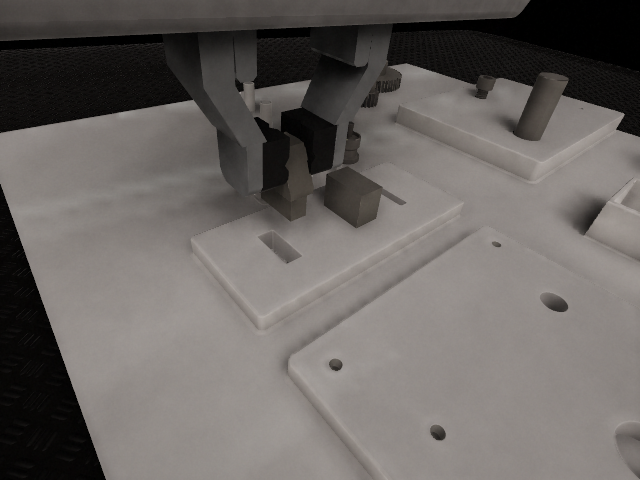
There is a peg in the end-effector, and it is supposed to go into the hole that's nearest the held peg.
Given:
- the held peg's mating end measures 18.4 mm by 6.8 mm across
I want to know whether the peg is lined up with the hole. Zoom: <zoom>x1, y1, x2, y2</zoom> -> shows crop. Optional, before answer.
<zoom>230, 170, 340, 280</zoom>
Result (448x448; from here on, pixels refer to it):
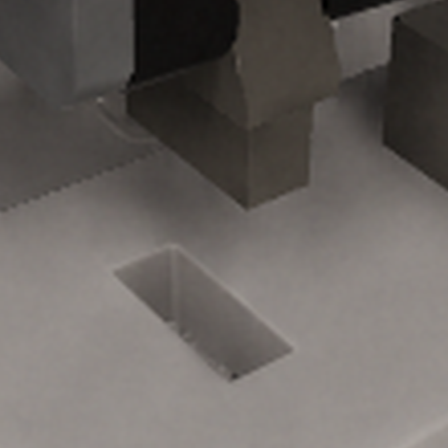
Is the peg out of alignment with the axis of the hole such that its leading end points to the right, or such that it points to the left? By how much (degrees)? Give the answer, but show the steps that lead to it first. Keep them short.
Leading end at [215, 147]
10 mm back along its center line: [216, 50]
If it were straight, that would be at [215, 50]
The difference has a component of 0.6 px to the right
At about 11.79 px/mm, that's 0.6 / 11.79 = 0.1 mm
Its tail end leans asin(0.1 / 10) = 1° that way, so its leading end points to the left
Answer: left, 1°
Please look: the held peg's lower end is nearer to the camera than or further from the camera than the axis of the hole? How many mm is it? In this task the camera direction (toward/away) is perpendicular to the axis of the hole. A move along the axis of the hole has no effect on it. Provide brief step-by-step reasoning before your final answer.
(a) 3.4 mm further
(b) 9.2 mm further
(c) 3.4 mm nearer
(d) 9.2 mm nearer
Leading end at [215, 147], hole at [200, 308]
Gap along the axis ≈ 15.9 mm
Pushed straight in, it lands at [214, 284]
Its miss has a component of 23.2 px further from the camera
Scale that way ≈ 6.73 px/mm
Offset = 23.2 / 6.73 = 3.4 mm
Answer: a
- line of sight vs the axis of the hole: 50°
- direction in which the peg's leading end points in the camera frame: [-0.08, 0.77, 0.63]
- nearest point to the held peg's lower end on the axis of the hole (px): [200, 169]
